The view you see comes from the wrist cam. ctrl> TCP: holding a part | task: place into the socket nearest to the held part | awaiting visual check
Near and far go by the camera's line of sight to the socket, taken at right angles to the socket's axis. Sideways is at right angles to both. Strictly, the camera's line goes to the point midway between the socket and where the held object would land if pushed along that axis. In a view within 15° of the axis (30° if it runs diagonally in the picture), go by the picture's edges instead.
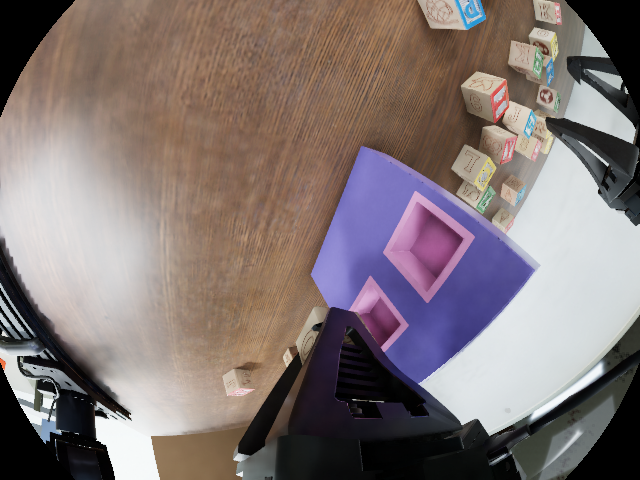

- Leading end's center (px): (357, 347)
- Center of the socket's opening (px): (372, 320)
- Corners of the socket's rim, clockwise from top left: (370, 284), (401, 324), (374, 354), (350, 316)
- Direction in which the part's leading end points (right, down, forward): [0.88, 0.27, 0.40]
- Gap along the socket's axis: 1.52 cm
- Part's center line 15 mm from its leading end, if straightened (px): (335, 354)
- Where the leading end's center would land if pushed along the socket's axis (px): (376, 341)
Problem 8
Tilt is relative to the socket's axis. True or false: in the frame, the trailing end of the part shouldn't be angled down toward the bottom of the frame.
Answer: False
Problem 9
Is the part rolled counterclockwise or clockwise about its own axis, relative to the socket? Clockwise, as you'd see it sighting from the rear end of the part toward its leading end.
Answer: Counterclockwise
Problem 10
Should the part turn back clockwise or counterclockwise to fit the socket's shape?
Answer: clockwise
